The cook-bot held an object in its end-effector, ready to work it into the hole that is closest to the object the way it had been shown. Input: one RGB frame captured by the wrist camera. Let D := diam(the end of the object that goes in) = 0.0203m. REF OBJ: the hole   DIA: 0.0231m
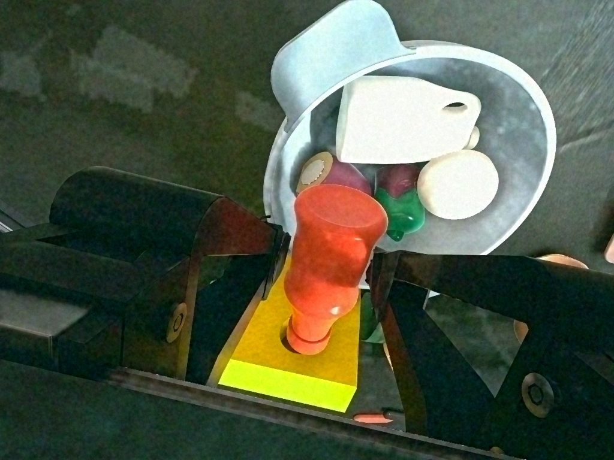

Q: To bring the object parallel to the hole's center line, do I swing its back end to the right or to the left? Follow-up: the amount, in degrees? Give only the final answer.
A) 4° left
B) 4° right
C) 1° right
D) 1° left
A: A
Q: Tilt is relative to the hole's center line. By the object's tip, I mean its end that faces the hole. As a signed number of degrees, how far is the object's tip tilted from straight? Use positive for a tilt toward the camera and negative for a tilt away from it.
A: +6°
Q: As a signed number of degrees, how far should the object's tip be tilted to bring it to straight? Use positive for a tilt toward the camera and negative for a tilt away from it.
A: -6°
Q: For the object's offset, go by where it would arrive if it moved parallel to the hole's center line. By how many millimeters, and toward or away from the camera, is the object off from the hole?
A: 12.2 mm toward the camera.
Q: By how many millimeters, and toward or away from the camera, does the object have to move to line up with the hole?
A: 12.2 mm away from the camera.
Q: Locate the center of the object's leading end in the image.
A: (307, 336)
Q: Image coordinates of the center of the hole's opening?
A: (300, 333)
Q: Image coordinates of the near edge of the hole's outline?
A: (297, 353)
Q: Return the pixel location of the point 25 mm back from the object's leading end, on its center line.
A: (316, 302)
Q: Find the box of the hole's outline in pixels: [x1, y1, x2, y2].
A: [279, 315, 320, 353]
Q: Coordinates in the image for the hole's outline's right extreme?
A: (320, 336)
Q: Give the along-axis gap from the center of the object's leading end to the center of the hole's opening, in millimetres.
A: 20.1
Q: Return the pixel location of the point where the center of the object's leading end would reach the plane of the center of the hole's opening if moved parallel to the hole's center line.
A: (304, 355)
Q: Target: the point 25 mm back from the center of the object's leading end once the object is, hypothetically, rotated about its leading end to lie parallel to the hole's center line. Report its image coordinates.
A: (311, 306)
